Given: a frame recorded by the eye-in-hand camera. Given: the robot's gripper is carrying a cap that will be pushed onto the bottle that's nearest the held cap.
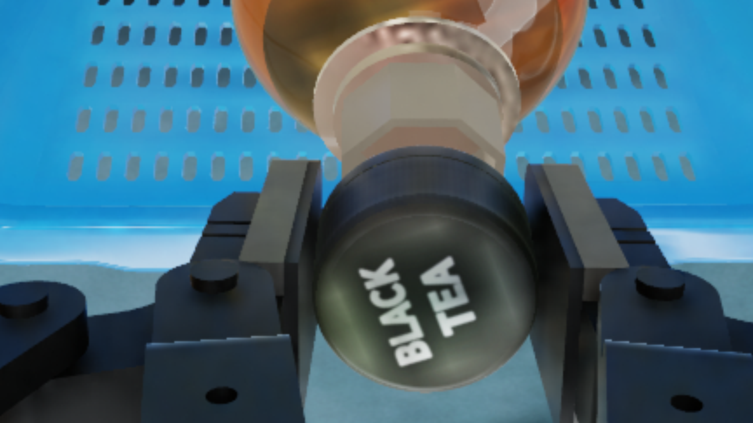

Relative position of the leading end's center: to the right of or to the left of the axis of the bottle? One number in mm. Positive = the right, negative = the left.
-0.3
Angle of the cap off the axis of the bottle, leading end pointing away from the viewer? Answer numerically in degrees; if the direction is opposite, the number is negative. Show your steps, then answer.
If it were straight, the cap would be seen about 44° from end-on
It's seen about 29° from end-on
Its back end leans 44 - 29 = 15° toward the viewer, so its leading end points away from the viewer
So: 15
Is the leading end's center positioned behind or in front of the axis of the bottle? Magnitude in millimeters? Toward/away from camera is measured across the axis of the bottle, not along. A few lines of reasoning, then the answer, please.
Leading end at [423, 241], bottle at [421, 182]
Gap along the axis ≈ 6.3 mm
Pushed straight on, it lands at [421, 210]
Its miss has a component of 28.3 px away from the viewer
Scale that way ≈ 5.19 px/mm
Offset = 28.3 / 5.19 = 5.5 mm
So: behind, 5.5 mm
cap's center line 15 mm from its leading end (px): [425, 298]
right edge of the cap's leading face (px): [530, 235]
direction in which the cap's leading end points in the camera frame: [0.02, -0.38, 0.93]
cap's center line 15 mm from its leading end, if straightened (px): [428, 322]
